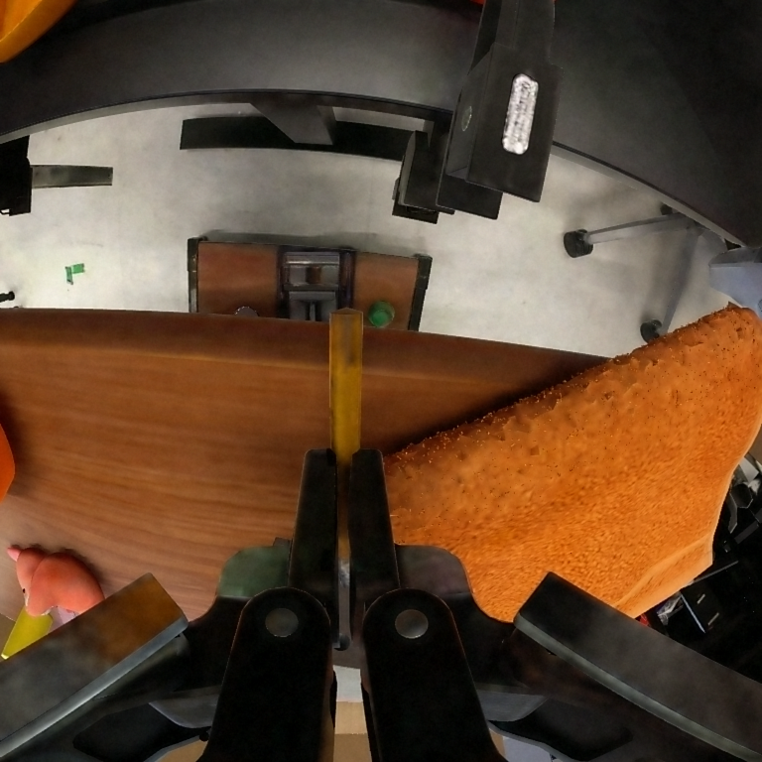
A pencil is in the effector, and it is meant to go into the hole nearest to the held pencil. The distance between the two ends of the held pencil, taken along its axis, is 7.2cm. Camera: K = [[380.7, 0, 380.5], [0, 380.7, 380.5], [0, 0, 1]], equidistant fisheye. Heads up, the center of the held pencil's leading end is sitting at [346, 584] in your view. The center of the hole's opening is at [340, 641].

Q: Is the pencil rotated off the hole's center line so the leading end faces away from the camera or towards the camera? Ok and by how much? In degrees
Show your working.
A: If it were straight, the pencil would be seen about 32° from end-on
It's seen about 42° from end-on
Its tail end leans 42 - 32 = 10° away from the camera, so its leading end points towards the camera
Answer: 10° towards

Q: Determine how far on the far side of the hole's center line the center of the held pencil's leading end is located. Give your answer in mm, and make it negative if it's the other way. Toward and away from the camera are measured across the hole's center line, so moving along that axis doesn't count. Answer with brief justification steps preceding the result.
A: Leading end at [346, 584], hole at [340, 641]
Gap along the axis ≈ 33.2 mm
Pushed straight in, it lands at [340, 633]
Its miss has a component of 8.8 px away from the camera
Scale that way ≈ 2.53 px/mm
Offset = 8.8 / 2.53 = 3.5 mm
Answer: 3.5

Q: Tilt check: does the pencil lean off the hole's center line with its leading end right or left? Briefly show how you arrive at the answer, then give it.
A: Leading end at [346, 584]
50 mm back along its center line: [345, 416]
If it were straight, that would be at [365, 438]
The difference has a component of 24.3 px left
At about 5.08 px/mm, that's 24.3 / 5.08 = 4.8 mm
Its tail end leans asin(4.8 / 50) = 6° that way, so its leading end points right
Answer: right

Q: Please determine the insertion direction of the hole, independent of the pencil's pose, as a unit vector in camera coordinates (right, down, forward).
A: [-0.13, 0.89, 0.45]

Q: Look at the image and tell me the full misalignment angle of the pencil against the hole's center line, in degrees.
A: 11
